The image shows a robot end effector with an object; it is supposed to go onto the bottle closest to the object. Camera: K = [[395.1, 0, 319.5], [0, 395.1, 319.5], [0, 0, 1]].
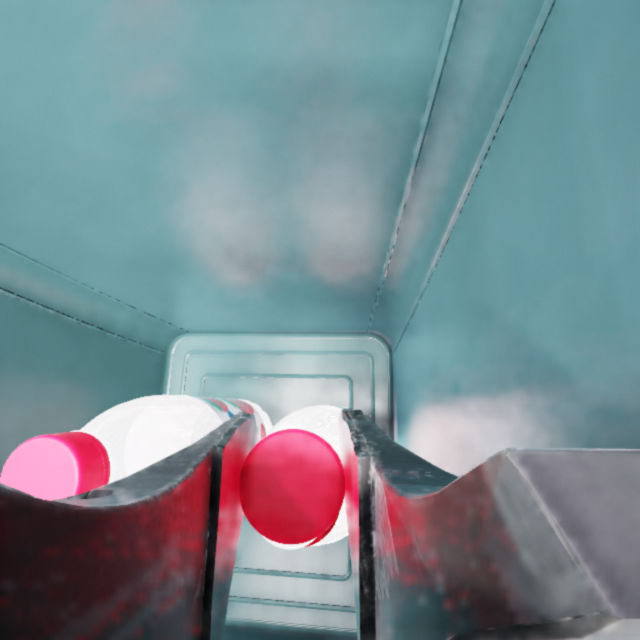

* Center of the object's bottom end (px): [295, 481]
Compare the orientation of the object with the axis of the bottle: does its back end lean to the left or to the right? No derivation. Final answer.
Right
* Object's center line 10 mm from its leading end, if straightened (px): [289, 487]
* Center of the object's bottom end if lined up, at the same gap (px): [287, 510]
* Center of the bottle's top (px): [289, 507]
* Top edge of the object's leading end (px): [296, 429]
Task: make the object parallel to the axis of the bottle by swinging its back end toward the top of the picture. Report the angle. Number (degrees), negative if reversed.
-6
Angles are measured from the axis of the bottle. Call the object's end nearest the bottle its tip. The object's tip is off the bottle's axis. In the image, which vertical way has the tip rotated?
Down
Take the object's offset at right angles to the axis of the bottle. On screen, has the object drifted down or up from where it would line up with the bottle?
Up
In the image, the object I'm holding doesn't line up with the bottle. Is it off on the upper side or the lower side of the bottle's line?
upper
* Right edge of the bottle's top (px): [327, 509]
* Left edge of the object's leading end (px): [245, 480]
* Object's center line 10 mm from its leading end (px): [292, 483]
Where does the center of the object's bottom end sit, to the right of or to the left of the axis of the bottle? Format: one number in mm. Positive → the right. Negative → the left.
2.5
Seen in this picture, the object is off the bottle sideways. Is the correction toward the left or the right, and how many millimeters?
Toward the left, 2.5 mm
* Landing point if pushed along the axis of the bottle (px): [297, 479]
